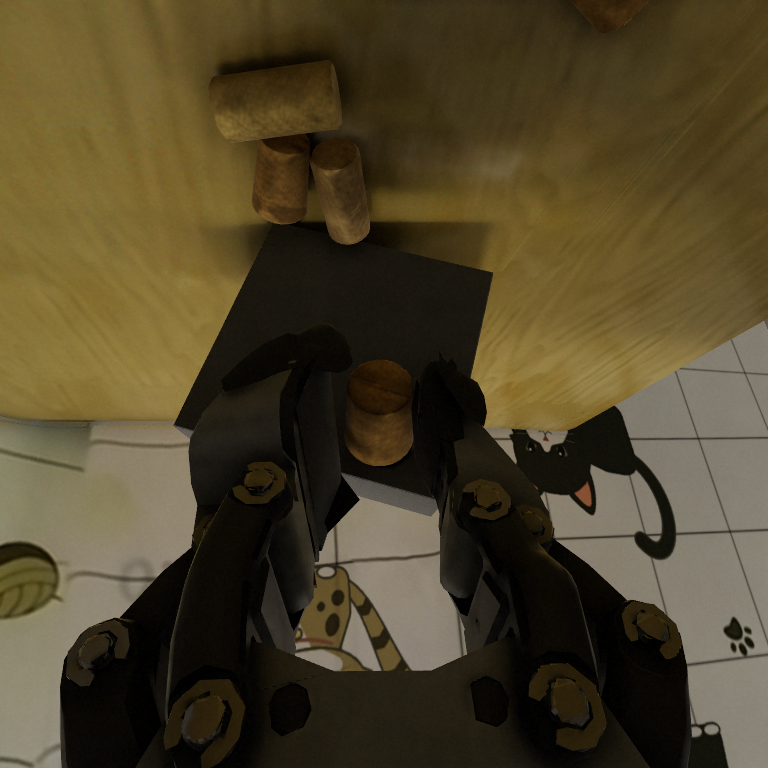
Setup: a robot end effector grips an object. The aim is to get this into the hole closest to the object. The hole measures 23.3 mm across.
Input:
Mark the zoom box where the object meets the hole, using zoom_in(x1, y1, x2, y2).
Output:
zoom_in(290, 360, 490, 560)
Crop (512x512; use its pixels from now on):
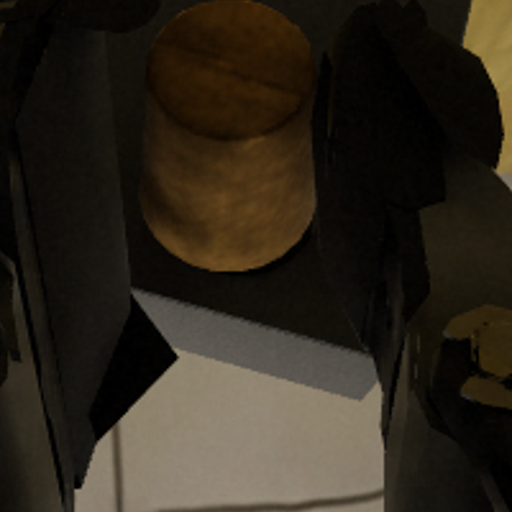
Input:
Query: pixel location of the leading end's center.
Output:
(228, 189)
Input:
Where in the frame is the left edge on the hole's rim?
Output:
(161, 193)
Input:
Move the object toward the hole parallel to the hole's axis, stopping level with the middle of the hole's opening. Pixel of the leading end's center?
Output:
(226, 235)
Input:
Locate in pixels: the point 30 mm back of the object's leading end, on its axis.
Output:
(231, 68)
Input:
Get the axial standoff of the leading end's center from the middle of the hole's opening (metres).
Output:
0.022 m
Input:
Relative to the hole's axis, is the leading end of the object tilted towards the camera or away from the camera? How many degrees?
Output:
Towards, 7 degrees
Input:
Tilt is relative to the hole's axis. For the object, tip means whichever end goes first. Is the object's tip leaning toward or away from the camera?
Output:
It's leaning toward the camera.
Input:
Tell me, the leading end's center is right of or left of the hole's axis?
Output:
Left
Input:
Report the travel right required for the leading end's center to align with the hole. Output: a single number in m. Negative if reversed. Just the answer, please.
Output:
0.002
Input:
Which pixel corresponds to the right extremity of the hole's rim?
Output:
(321, 201)
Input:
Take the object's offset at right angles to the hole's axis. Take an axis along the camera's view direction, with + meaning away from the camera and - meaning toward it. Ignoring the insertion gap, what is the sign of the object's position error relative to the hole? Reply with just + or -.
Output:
-
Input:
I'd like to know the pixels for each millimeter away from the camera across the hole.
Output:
6.6
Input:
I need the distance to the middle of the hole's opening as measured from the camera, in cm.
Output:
16.9 cm
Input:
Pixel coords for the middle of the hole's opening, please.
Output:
(241, 197)
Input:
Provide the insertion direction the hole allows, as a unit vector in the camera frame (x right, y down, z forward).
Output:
[-0.02, 0.40, 0.91]
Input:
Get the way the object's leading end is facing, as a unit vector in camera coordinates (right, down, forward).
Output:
[-0.02, 0.52, 0.85]
